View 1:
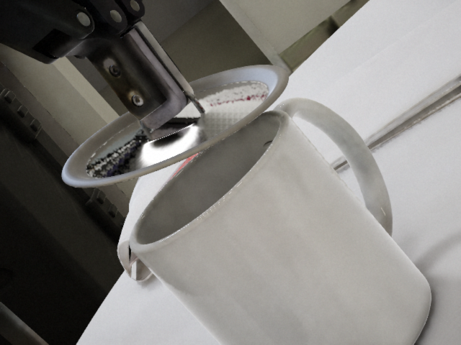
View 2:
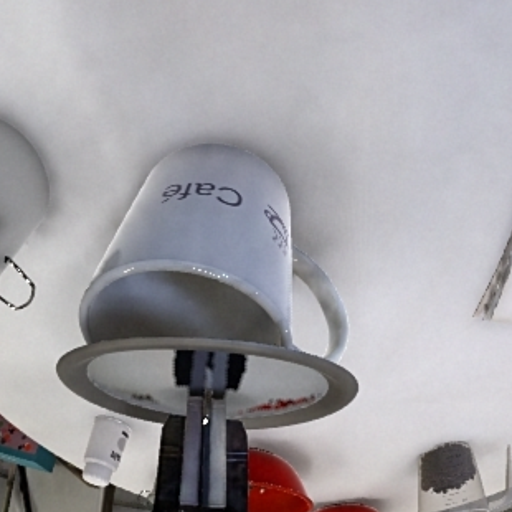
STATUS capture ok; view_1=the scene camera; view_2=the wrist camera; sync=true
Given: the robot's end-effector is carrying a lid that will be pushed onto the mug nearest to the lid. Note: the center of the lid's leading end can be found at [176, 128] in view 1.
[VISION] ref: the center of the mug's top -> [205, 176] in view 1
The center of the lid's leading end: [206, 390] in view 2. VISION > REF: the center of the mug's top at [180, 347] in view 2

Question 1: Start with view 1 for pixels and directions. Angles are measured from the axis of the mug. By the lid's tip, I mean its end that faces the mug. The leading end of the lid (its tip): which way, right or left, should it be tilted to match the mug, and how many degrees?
Right, 15°
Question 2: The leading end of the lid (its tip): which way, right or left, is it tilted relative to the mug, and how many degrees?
Left, 15°
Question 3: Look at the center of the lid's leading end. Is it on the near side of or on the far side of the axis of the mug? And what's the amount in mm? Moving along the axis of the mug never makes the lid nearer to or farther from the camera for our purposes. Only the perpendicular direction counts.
Far side, 12.7 mm
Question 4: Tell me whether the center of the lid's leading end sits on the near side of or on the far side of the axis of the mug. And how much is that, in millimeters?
Far side, 12.7 mm
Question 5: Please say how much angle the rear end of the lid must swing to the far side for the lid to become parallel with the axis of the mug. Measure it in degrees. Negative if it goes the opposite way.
+5
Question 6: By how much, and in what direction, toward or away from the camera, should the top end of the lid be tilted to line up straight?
5° away from the camera
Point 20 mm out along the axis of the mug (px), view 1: [172, 139]
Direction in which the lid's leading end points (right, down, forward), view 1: [0.40, 0.86, 0.33]
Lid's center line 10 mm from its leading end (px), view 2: [204, 419]
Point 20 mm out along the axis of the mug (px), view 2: [169, 392]
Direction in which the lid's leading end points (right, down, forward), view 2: [0.08, -0.82, 0.56]
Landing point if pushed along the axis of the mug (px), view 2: [214, 346]
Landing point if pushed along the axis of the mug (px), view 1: [207, 163]
